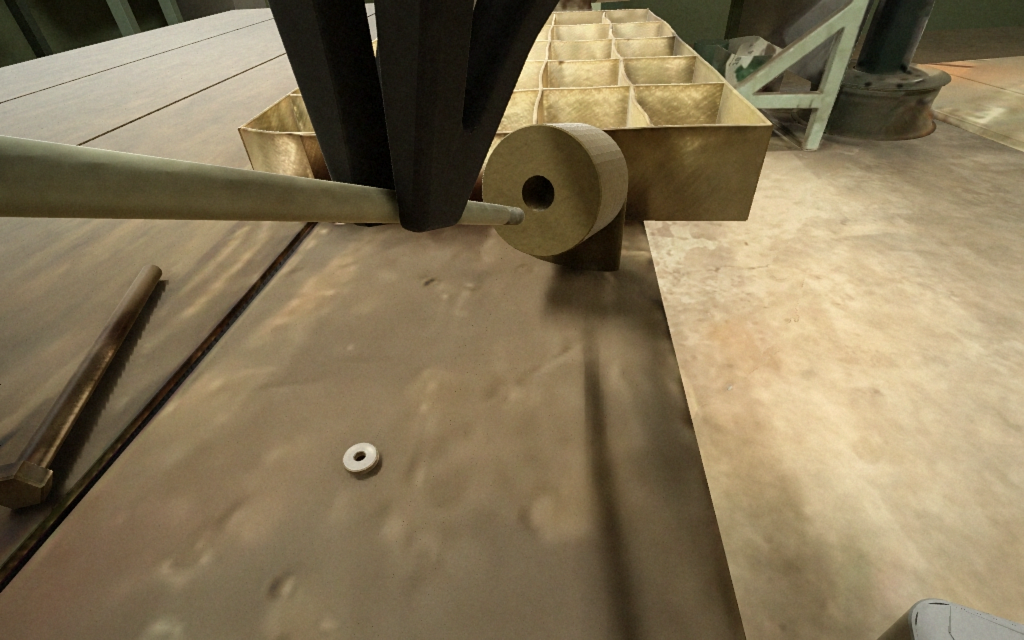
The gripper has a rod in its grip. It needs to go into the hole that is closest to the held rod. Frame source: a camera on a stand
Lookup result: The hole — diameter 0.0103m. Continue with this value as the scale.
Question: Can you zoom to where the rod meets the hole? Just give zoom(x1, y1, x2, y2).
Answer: zoom(470, 150, 580, 260)
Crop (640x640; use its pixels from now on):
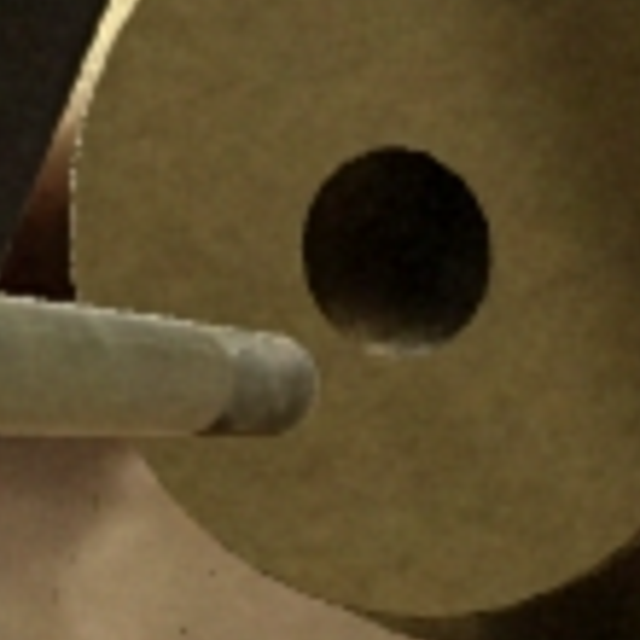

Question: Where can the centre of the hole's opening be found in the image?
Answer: (395, 253)

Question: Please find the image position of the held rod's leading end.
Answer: (283, 386)

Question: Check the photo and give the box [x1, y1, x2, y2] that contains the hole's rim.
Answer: [301, 146, 492, 357]

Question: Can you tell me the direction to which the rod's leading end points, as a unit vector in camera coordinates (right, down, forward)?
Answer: [0.28, -0.18, 0.94]

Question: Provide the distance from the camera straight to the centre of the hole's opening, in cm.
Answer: 14.9 cm

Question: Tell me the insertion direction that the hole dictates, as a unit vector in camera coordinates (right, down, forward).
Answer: [0.43, -0.34, 0.84]

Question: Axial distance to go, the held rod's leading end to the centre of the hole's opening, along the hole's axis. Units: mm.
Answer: 13.0 mm

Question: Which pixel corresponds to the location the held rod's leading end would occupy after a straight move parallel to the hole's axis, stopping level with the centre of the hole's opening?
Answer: (390, 344)

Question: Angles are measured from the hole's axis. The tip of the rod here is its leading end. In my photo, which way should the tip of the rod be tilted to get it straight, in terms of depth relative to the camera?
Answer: Toward the camera

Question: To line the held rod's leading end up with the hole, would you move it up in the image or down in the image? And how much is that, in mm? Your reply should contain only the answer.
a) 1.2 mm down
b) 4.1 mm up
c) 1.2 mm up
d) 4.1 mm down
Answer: b

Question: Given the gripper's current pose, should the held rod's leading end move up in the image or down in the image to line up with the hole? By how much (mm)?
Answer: 4.1 mm up

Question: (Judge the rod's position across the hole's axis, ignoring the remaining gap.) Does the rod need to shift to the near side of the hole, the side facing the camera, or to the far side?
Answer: near

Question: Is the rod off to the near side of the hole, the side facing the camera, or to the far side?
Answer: far

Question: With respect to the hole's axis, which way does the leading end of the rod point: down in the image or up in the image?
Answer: down

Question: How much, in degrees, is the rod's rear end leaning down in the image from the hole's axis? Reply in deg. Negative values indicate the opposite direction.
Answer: -7
